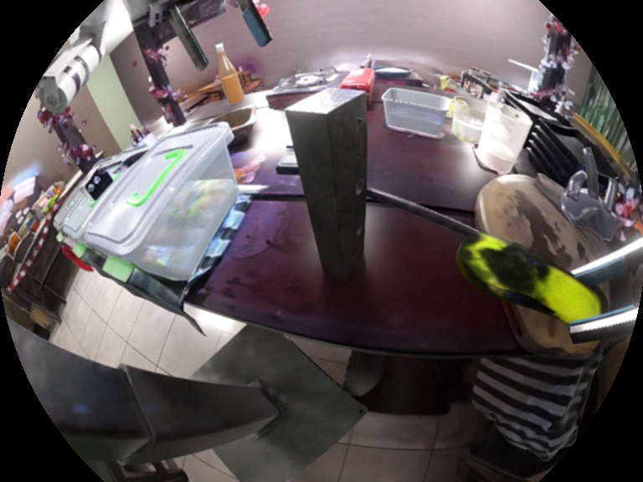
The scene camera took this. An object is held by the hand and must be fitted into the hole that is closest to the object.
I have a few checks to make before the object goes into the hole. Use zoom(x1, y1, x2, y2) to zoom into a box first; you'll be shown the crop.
zoom(320, 130, 420, 230)
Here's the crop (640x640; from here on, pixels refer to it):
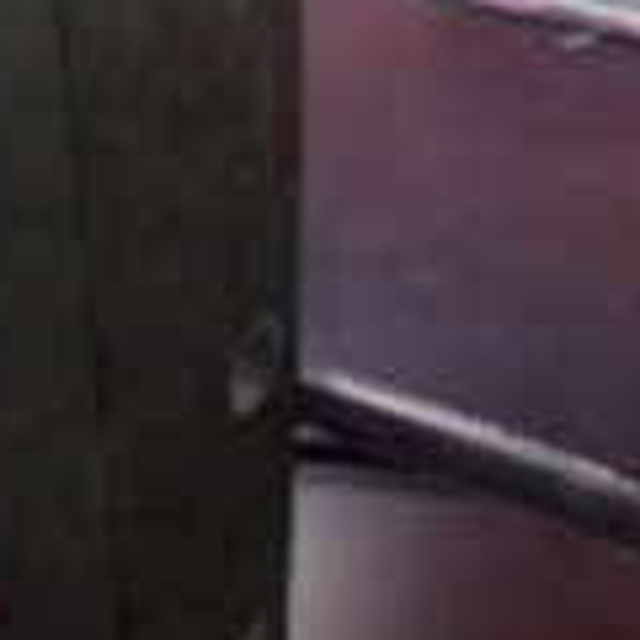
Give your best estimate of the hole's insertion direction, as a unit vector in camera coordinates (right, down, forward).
[-0.82, -0.40, 0.42]
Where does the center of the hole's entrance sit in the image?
(256, 366)
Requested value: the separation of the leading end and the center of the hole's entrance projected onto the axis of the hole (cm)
0.7 cm
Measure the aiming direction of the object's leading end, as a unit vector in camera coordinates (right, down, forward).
[-0.80, -0.38, 0.46]
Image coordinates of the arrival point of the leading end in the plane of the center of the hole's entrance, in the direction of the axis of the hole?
(257, 378)
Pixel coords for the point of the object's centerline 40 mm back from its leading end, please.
(597, 499)
